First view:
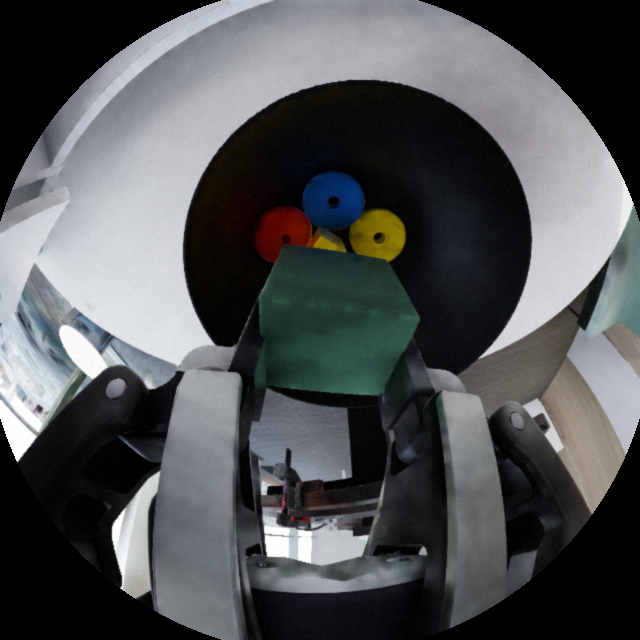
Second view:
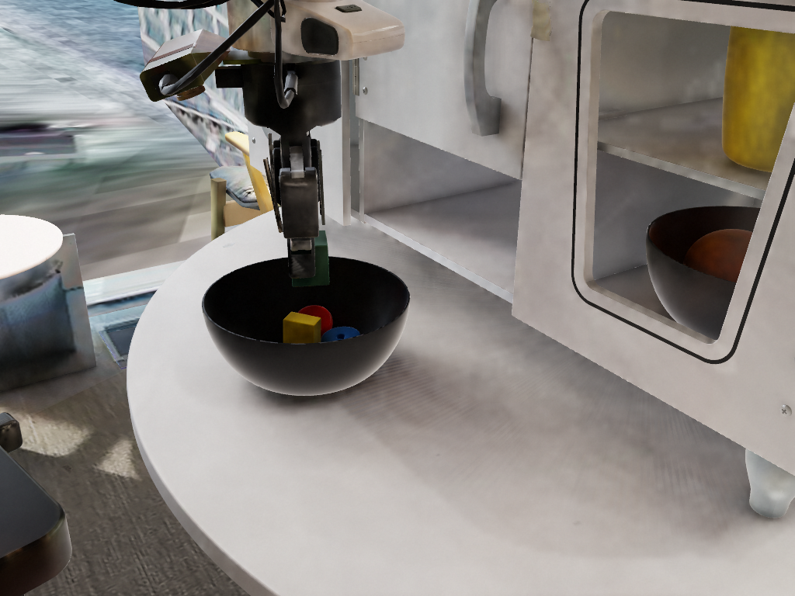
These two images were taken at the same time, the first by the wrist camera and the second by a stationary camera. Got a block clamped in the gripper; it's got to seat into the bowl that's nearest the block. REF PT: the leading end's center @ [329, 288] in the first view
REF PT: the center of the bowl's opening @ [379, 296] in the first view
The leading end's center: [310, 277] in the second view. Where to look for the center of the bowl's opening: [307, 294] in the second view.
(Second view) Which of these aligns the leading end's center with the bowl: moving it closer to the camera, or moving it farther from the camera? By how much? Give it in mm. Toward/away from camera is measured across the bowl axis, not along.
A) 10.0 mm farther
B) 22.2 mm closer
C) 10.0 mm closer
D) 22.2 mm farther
B
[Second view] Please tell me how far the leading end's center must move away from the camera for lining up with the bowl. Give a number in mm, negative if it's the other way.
-22.2
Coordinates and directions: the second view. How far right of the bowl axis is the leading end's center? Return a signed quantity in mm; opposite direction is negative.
+3.1
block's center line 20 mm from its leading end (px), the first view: [331, 320]
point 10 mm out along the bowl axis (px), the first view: [384, 309]
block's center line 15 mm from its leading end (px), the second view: [309, 261]
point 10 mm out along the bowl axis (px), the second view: [306, 284]
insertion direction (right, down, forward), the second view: [-0.01, 0.90, 0.43]
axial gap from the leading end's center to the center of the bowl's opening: 5.8 mm
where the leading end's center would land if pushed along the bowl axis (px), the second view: [310, 283]
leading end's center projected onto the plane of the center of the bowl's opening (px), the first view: [329, 281]
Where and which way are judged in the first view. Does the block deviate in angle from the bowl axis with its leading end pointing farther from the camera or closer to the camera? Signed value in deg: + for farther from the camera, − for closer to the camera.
-1
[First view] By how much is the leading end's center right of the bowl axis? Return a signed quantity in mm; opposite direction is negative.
-18.4
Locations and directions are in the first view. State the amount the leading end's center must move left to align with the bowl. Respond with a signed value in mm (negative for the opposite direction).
-18.4
